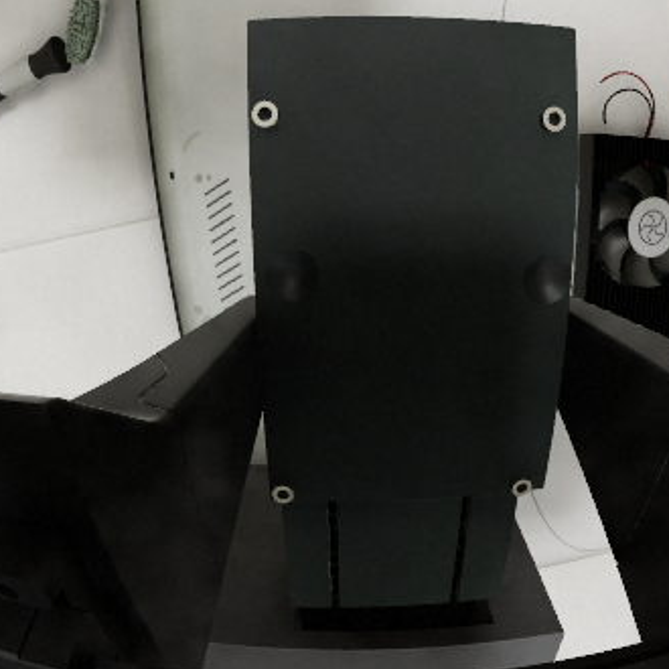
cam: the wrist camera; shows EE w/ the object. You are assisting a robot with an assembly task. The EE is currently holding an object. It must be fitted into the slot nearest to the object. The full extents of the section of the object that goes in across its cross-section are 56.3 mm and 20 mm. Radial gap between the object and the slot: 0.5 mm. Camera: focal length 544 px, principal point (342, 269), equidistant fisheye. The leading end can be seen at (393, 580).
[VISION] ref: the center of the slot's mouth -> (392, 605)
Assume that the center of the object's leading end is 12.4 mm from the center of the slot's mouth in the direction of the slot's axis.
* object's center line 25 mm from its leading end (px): (397, 514)
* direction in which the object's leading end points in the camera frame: [0.01, 0.98, 0.22]
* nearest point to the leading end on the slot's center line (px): (395, 577)
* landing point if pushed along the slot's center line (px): (391, 609)
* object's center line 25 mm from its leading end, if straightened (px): (398, 514)
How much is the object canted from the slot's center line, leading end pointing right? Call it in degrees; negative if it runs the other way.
1
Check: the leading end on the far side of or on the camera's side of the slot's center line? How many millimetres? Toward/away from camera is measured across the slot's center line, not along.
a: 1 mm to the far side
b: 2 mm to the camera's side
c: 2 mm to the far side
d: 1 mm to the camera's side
b
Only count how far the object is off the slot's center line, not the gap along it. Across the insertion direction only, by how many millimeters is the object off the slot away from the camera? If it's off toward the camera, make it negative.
-2 mm
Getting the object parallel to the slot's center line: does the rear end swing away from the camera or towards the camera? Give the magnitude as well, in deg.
1° away
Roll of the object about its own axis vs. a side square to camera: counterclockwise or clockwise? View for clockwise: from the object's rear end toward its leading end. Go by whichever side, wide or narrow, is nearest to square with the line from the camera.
counterclockwise
